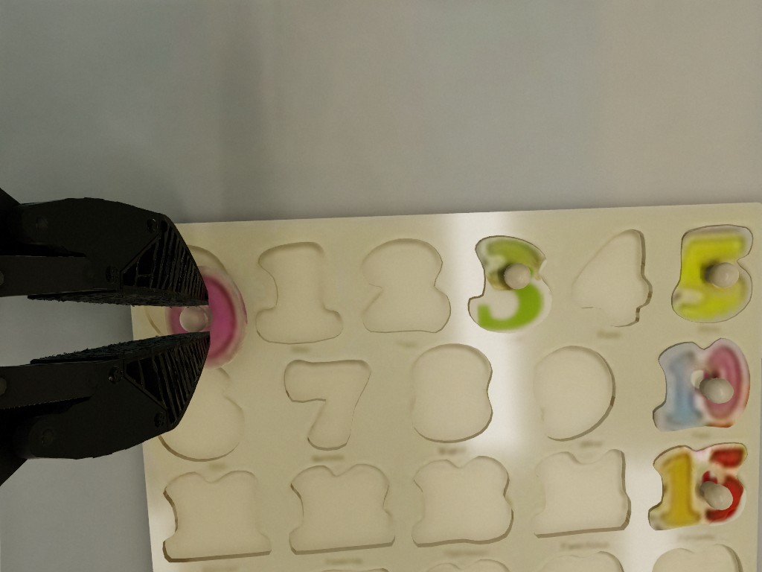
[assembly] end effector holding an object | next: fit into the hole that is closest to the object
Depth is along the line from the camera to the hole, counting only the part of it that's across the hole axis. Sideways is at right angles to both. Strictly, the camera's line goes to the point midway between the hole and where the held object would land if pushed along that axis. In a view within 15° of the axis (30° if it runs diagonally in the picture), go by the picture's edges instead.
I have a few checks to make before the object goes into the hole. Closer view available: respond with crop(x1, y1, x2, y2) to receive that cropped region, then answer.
crop(100, 190, 320, 410)
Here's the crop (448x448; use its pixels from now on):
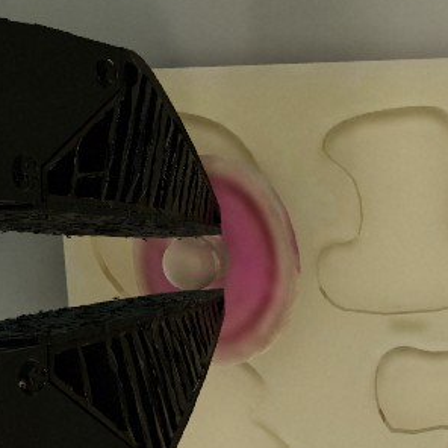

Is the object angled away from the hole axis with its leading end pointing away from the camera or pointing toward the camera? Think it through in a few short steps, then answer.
If it were straight, the object would be seen about 20° from end-on
It's seen about 38° from end-on
Its rear end leans 38 - 20 = 18° away from the camera, so its leading end points toward the camera
Final answer: Toward

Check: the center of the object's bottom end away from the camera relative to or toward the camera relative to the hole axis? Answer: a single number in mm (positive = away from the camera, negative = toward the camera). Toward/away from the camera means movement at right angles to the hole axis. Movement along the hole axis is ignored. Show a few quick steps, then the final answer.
Leading end at x=216, y=259, hole at x=179, y=215
Gap along the axis ≈ 7.7 mm
Pushed straight in, it lands at x=227, y=254
Its miss has a component of 30.8 px toward the camera
Scale that way ≈ 4.55 px/mm
Offset = 30.8 / 4.55 = 6.8 mm
Final answer: -6.8

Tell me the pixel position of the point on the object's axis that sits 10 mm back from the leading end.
x=185, y=267

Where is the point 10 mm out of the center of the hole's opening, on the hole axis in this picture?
x=161, y=220

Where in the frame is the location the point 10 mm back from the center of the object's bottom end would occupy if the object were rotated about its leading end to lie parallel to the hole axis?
x=200, y=266

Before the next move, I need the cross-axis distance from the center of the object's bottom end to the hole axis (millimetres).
13.5 mm
